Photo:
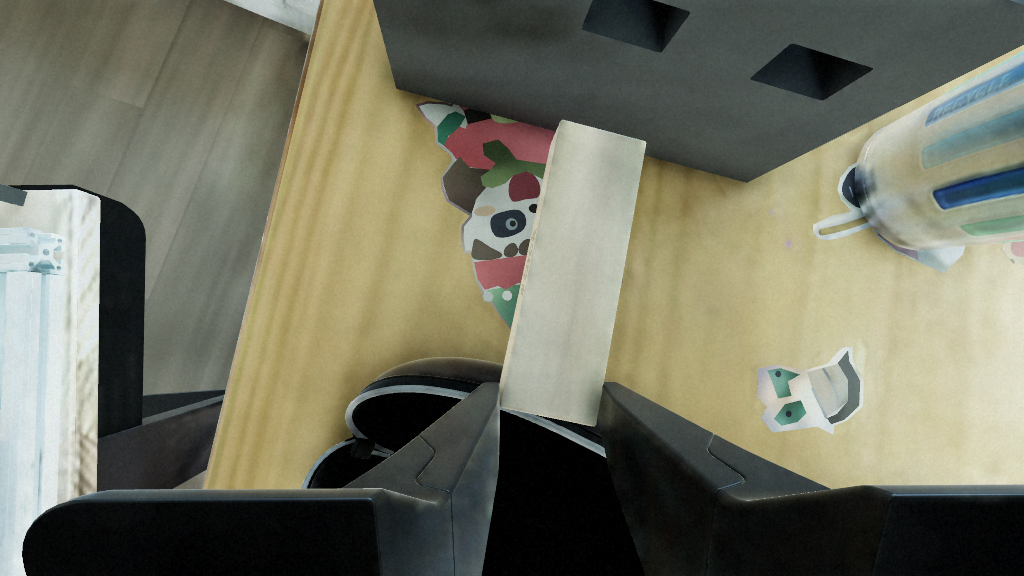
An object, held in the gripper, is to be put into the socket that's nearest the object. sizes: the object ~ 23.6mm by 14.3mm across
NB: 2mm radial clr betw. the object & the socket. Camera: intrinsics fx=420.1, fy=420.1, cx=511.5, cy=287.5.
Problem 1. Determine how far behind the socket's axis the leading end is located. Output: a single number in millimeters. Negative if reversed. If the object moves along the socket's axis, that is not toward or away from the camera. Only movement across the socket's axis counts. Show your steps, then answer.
Leading end at (596, 142), socket at (632, 21)
Gap along the axis ≈ 43.0 mm
Pushed straight in, it lands at (623, 4)
Its miss has a component of 16.0 px toward the viewer
Scale that way ≈ 2.69 px/mm
Offset = 16.0 / 2.69 = 5.9 mm
So: -5.9
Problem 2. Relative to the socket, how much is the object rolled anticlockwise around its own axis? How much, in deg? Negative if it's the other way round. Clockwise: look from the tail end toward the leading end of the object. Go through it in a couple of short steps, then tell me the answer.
Across its leading end, its midline runs from (555, 131) to (636, 152)
Matched to the socket, that would run from (555, 131) to (636, 153)
So it's rolled about 1° anticlockwise
So: +1
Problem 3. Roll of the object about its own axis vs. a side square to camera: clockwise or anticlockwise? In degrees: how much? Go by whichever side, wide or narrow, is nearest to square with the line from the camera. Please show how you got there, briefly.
Across its leading end, its midline runs from (555, 131) to (636, 152)
Square to the camera, that would run from (554, 136) to (639, 148)
So it's rolled about 12° clockwise
So: 12° clockwise
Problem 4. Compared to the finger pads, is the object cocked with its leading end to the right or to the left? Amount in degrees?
12° right
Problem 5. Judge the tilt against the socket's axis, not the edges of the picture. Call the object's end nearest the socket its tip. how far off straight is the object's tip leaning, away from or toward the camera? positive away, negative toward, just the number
+2°
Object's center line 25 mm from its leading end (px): (579, 226)
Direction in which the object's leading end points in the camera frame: [0.21, -0.97, 0.14]
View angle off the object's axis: 61°
